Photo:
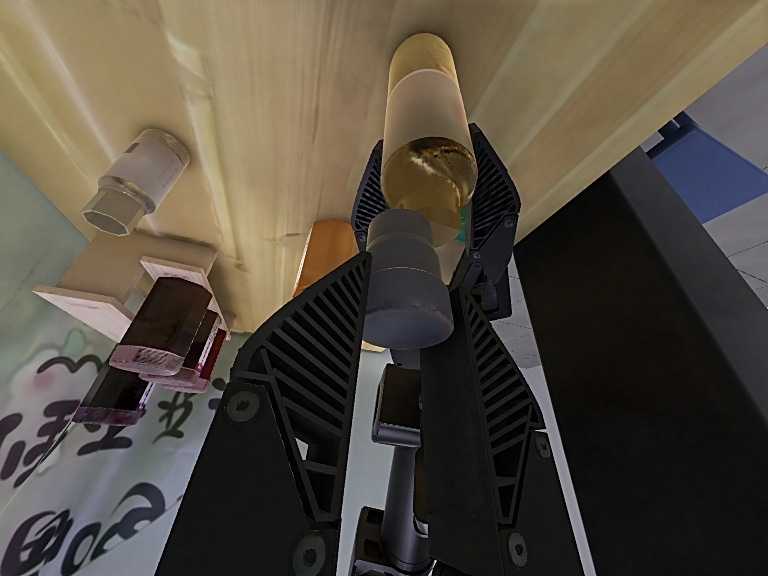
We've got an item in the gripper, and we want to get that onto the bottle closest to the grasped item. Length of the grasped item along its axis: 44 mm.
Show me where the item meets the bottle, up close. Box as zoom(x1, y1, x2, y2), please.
zoom(280, 140, 490, 350)
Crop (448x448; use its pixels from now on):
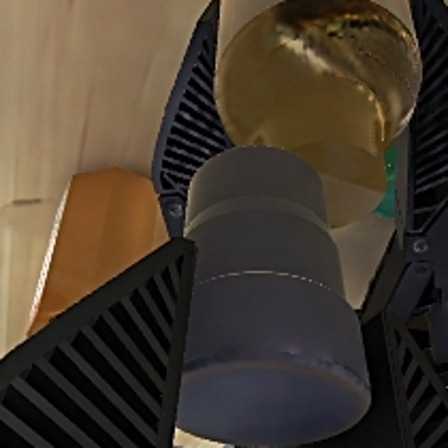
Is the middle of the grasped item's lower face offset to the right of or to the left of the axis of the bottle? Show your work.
Leading end at (256, 199), bottle at (321, 190)
Gap along the axis ≈ 2.7 mm
Pushed straight on, it lands at (256, 189)
Its miss has a component of 65.1 px to the left
Scale that way ≈ 5.13 px/mm
Offset = 65.1 / 5.13 = 12.7 mm
Answer: Left
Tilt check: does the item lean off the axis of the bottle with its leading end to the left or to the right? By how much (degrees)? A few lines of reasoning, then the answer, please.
Leading end at (256, 199)
30 mm back along its center line: (255, 329)
If it were straight, that would be at (252, 334)
The difference has a component of 3.6 px to the right
At about 6.02 px/mm, that's 3.6 / 6.02 = 0.6 mm
Its back end leans asin(0.6 / 30) = 1° that way, so its leading end points to the left
Answer: 1° left
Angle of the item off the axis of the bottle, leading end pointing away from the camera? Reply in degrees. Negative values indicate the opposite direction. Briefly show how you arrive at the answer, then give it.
If it were straight, the item would be seen about 47° from end-on
It's seen about 45° from end-on
Its back end leans 47 - 45 = 2° nearer to the camera, so its leading end points further from the camera
Answer: 2
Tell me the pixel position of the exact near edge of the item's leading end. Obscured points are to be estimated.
(251, 143)
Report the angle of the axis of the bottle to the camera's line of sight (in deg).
47
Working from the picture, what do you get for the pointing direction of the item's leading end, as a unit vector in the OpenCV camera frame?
[0.04, -0.83, 0.55]
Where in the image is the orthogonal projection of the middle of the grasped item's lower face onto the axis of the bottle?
(321, 200)
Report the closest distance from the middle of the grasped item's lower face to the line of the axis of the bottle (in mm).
12.7
